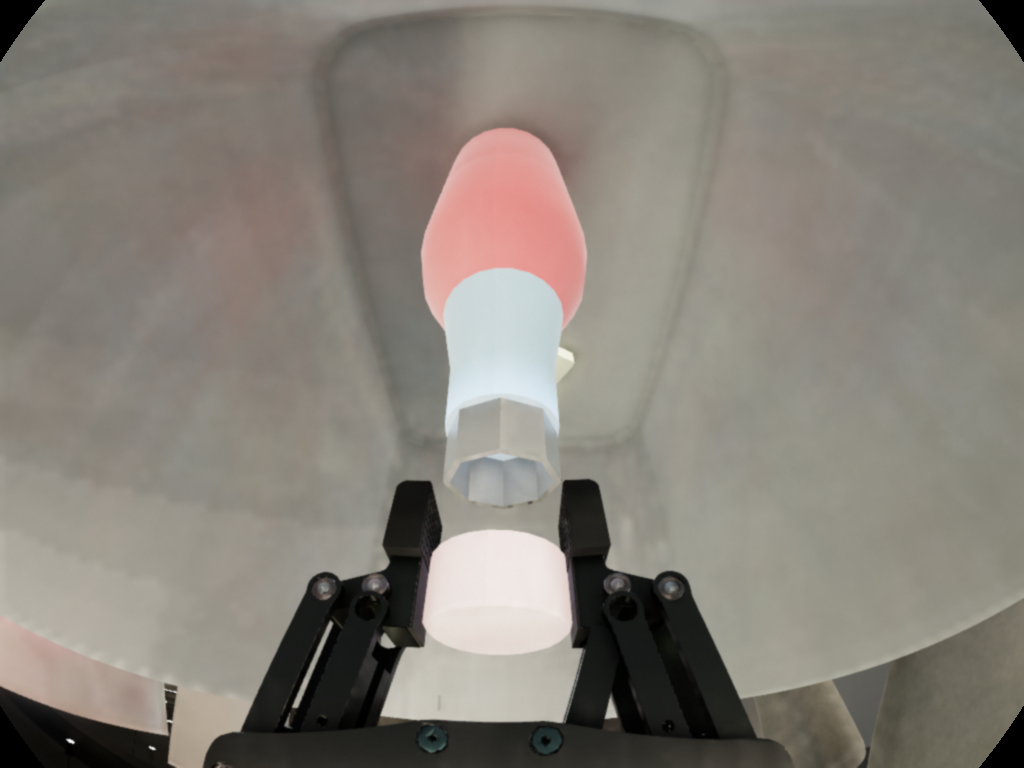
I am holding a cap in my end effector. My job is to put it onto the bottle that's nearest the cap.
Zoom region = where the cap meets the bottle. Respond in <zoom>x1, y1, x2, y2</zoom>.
<zoom>400, 390, 690, 680</zoom>
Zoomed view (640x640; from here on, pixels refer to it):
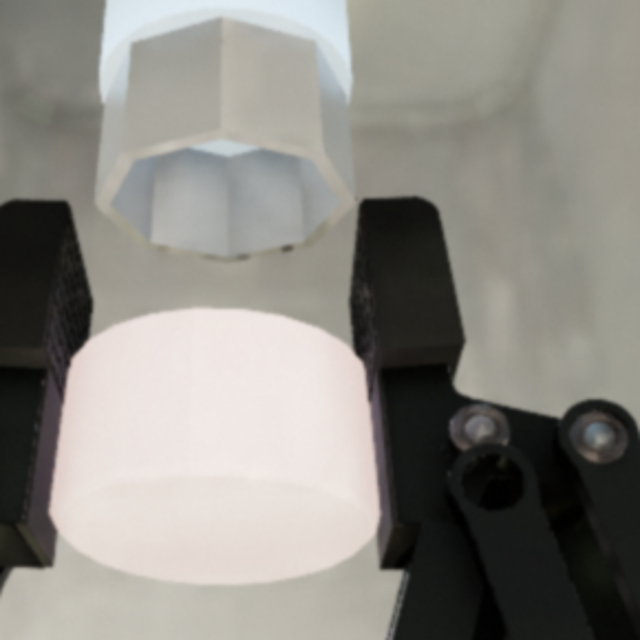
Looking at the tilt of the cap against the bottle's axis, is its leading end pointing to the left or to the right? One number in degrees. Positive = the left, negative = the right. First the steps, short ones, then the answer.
Leading end at x=217, y=393
10 mm back along its center line: x=216, y=481
If it were straight, that would be at x=217, y=488
The difference has a component of 1.0 px to the left
At about 10.64 px/mm, that's 1.0 / 10.64 = 0.1 mm
Its back end leans asin(0.1 / 10) = 1° that way, so its leading end points to the right
Answer: -1
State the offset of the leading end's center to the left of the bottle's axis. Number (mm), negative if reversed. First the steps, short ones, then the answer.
Leading end at x=217, y=393, bottle at x=225, y=204
Gap along the axis ≈ 13.9 mm
Pushed straight on, it lands at x=218, y=271
Its miss has a component of 6.4 px to the left
Scale that way ≈ 9.97 px/mm
Offset = 6.4 / 9.97 = 0.6 mm
Answer: 0.6
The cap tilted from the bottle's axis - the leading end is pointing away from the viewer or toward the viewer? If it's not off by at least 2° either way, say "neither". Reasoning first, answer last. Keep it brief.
If it were straight, the cap would be seen about 71° from end-on
It's seen about 60° from end-on
Its back end leans 71 - 60 = 11° toward the viewer, so its leading end points away from the viewer
Answer: Away
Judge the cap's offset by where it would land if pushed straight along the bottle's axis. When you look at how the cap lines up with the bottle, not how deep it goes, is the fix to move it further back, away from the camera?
No
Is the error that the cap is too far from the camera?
Yes
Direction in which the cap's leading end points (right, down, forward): [0.00, -0.56, 0.83]
